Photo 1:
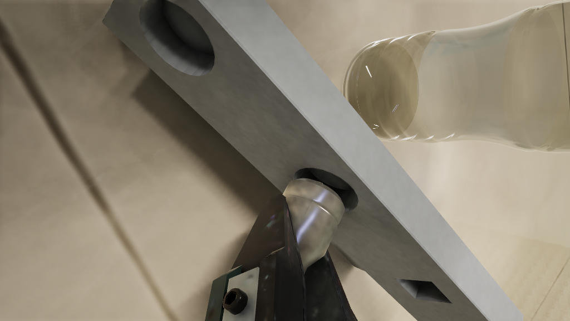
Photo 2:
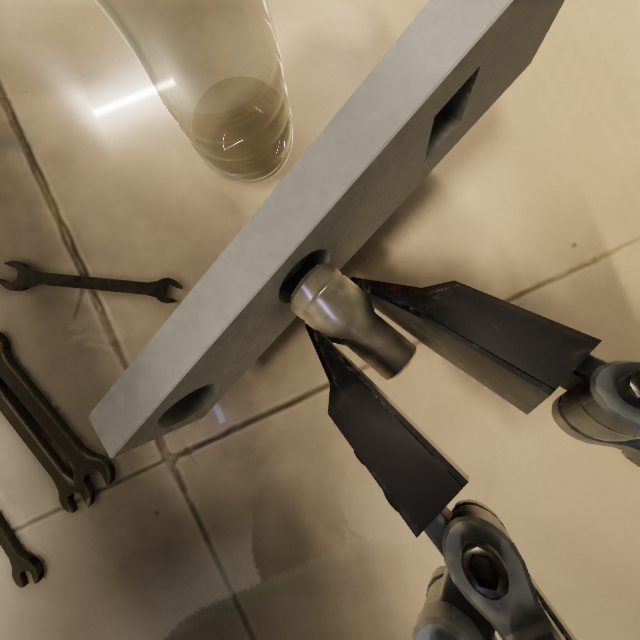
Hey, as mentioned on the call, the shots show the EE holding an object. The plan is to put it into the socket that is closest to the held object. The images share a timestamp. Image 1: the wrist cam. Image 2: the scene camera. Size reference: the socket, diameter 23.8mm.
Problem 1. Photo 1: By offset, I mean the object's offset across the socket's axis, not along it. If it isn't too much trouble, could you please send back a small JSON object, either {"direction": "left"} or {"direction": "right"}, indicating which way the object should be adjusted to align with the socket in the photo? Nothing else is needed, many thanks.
{"direction": "right"}

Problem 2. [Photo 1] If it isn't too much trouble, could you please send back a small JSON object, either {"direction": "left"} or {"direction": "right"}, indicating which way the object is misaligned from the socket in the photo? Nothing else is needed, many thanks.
{"direction": "left"}

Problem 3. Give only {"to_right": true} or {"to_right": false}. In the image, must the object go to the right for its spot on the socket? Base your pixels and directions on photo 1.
{"to_right": true}

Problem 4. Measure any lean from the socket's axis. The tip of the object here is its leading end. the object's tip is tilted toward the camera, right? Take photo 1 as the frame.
yes

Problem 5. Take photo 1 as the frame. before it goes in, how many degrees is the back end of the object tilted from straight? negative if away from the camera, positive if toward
-7°

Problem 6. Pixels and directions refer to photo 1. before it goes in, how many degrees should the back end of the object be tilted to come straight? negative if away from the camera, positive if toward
+7°
